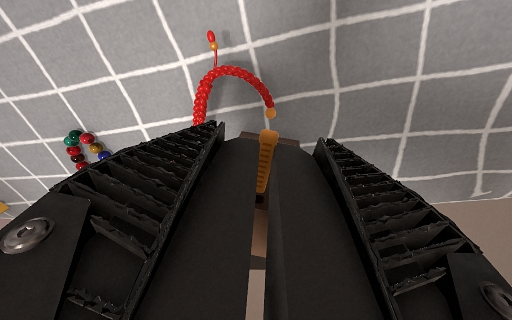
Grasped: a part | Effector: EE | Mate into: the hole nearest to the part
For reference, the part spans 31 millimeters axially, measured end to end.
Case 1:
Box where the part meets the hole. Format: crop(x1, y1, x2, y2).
crop(200, 130, 300, 230)
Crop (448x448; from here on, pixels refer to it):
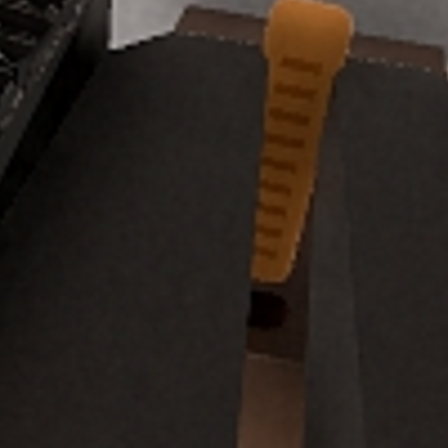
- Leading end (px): (254, 272)
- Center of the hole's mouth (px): (247, 307)
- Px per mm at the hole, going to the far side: 6.8
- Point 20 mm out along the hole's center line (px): (271, 144)
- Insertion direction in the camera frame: [-0.11, 0.84, 0.53]
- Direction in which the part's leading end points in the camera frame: [-0.17, 0.83, 0.53]
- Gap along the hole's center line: 2.7 mm
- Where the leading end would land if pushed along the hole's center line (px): (251, 291)
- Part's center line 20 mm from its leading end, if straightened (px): (278, 106)
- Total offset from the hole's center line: 2.3 mm
